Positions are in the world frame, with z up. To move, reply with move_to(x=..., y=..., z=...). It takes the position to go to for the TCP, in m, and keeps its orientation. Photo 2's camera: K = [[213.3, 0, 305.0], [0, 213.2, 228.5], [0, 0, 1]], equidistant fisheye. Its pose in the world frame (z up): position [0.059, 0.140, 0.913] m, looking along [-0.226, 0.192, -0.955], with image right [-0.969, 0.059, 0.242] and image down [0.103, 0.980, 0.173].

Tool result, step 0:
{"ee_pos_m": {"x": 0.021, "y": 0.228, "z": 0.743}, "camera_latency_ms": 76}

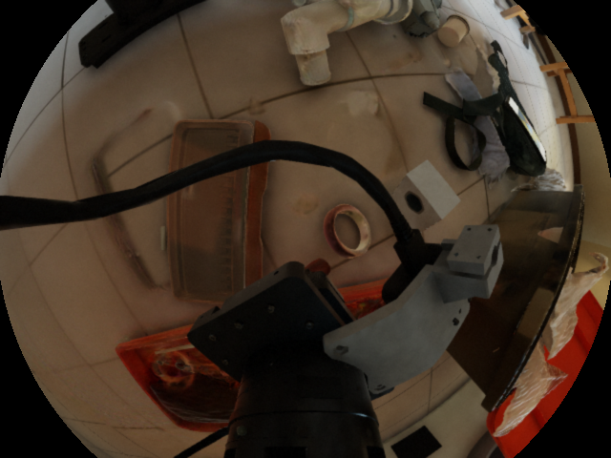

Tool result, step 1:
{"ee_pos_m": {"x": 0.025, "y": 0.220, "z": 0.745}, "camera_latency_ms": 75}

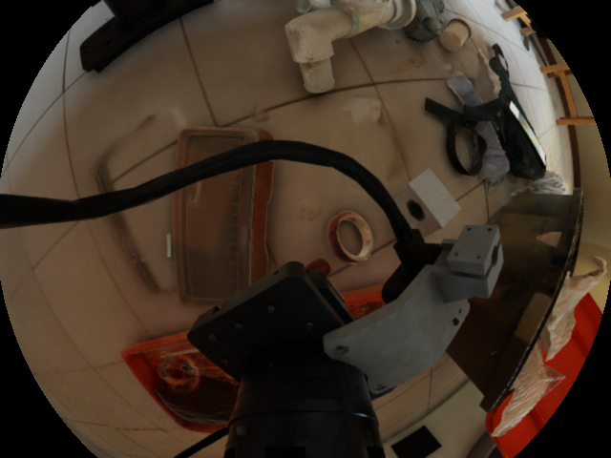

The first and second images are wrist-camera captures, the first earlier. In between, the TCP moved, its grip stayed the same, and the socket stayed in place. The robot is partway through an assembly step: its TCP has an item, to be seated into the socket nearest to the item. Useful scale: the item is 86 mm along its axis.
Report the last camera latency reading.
75 ms

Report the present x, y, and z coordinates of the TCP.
{"x": 0.025, "y": 0.220, "z": 0.745}

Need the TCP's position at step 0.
{"x": 0.021, "y": 0.228, "z": 0.743}

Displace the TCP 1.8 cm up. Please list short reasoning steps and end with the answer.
Now at {"x": 0.025, "y": 0.220, "z": 0.745}
Move by {"x": 0.000, "y": 0.000, "z": 0.018}
x: 0.025 + 0.000 = 0.025
y: 0.220 + 0.000 = 0.220
z: 0.745 + 0.018 = 0.763
Answer: move_to(x=0.025, y=0.220, z=0.763)
